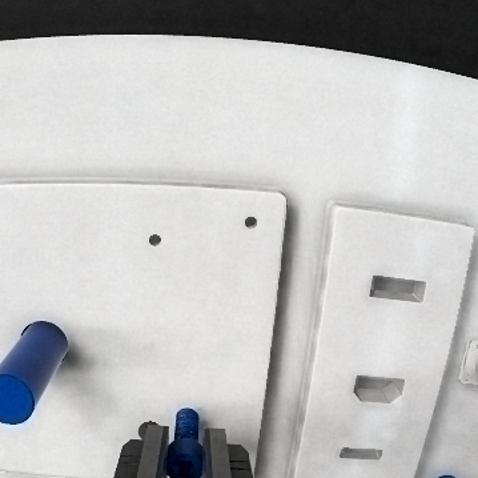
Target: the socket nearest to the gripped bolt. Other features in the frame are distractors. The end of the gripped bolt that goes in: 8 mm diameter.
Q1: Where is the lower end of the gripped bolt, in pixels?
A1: (187, 416)
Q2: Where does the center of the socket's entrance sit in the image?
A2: (150, 432)
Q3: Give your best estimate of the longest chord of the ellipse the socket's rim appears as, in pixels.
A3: 24 px
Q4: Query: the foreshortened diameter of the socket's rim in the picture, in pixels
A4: 20 px
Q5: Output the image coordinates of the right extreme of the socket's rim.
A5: (162, 433)
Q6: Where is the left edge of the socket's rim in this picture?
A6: (138, 430)
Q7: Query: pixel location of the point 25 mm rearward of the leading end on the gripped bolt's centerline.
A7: (184, 462)
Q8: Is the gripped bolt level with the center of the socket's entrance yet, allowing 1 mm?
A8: Yes
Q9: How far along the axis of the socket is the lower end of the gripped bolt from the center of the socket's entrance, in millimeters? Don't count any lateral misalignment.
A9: 1 mm
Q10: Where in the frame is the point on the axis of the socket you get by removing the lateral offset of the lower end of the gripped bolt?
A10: (150, 433)
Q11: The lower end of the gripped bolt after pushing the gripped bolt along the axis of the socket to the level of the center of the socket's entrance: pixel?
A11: (187, 415)
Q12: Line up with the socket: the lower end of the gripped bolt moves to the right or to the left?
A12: Left
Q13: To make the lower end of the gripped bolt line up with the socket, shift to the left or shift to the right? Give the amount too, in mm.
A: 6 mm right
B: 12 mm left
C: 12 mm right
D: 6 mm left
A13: B
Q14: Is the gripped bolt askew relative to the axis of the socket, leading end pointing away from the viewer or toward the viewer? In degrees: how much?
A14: Toward, 6 deg
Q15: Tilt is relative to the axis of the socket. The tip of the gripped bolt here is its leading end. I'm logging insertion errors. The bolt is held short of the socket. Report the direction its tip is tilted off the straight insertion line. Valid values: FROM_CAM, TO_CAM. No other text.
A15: TO_CAM
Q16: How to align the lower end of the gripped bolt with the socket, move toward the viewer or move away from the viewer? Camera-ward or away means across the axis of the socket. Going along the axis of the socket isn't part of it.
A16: Away
